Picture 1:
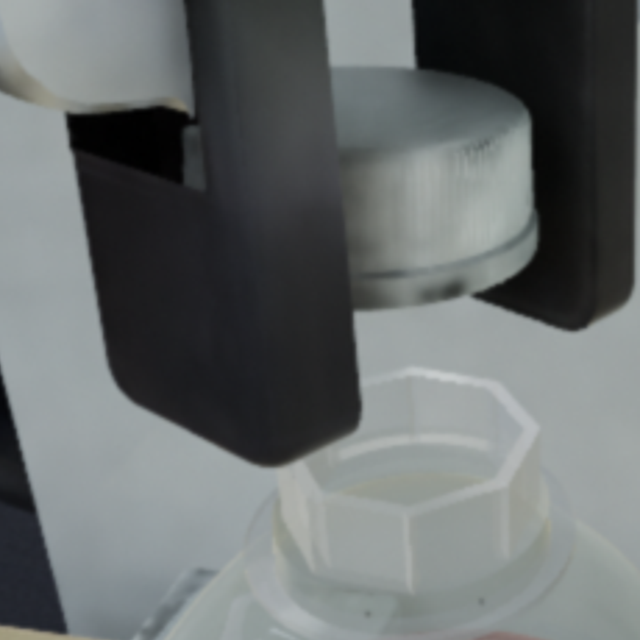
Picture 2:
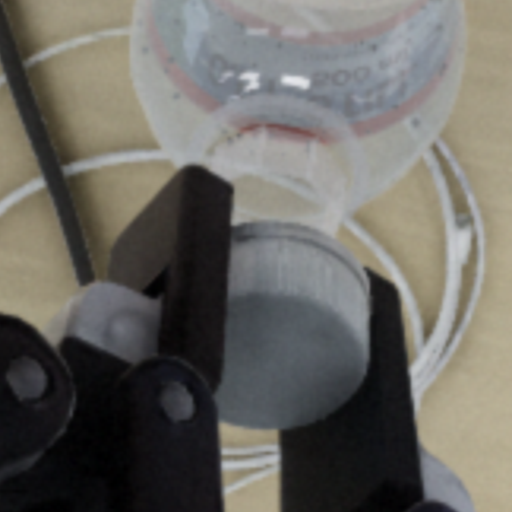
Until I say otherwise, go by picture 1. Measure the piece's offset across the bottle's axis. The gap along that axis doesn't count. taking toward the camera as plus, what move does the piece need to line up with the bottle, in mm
+2.9 mm
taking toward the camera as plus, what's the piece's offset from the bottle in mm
-2.9 mm
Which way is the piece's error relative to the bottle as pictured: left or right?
Left
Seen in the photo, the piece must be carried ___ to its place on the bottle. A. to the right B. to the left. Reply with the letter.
A
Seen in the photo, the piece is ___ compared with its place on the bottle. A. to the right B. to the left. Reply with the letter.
B
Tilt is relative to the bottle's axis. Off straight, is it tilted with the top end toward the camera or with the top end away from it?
Top away
